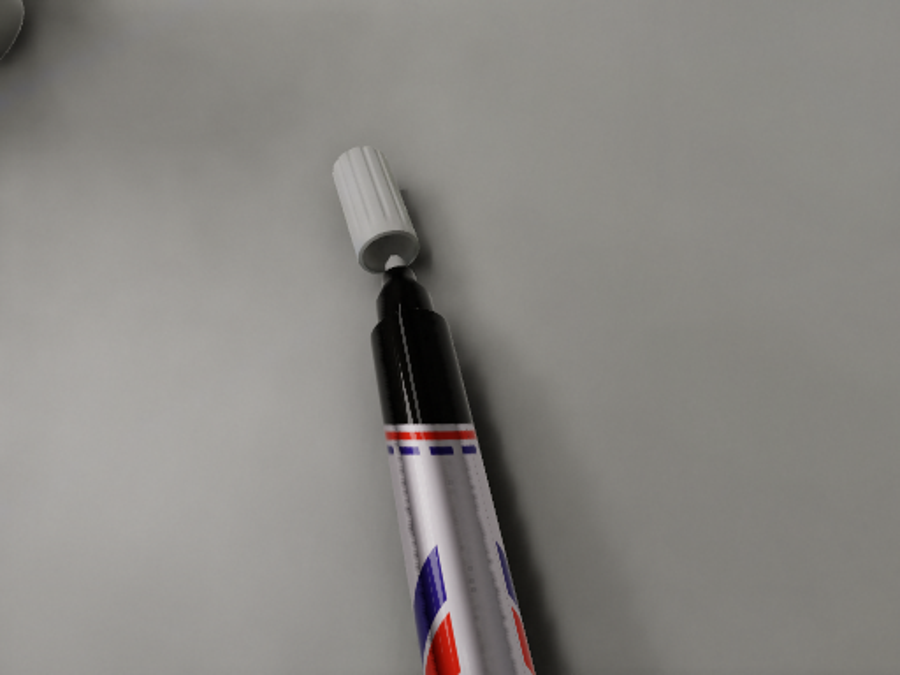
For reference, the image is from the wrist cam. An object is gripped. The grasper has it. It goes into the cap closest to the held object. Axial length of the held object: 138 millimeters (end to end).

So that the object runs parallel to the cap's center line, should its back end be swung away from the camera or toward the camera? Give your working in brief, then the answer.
If it were straight, the object would be seen about 49° from end-on
It's seen about 45° from end-on
Its back end leans 49 - 45 = 4° toward the camera, so its leading end points away from the camera
Answer: Away
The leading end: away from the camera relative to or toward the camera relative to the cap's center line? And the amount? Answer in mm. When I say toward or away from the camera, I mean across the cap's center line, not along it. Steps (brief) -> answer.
Leading end at x=393, y=256, cap at x=389, y=253
Gap along the axis ≈ 3.4 mm
Pushed straight in, it lands at x=389, y=244
Its miss has a component of 8.4 px toward the camera
Scale that way ≈ 3.19 px/mm
Offset = 8.4 / 3.19 = 2.6 mm
Answer: Toward, 2.6 mm
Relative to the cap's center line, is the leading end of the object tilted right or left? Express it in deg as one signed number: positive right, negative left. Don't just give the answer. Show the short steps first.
Leading end at x=393, y=256
50 mm back along its center line: x=437, y=467
If it were straight, that would be at x=467, y=469
The difference has a component of 27.5 px left
At about 5.98 px/mm, that's 27.5 / 5.98 = 4.6 mm
Its back end leans asin(4.6 / 50) = 5° that way, so its leading end points right
Answer: +5
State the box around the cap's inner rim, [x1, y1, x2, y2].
[362, 234, 415, 272]
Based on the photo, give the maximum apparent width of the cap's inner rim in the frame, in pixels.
55 px
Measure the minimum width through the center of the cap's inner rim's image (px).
36 px
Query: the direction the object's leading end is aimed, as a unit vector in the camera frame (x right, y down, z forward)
[-0.19, -0.76, 0.62]
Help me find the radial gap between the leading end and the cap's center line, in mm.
2.7 mm
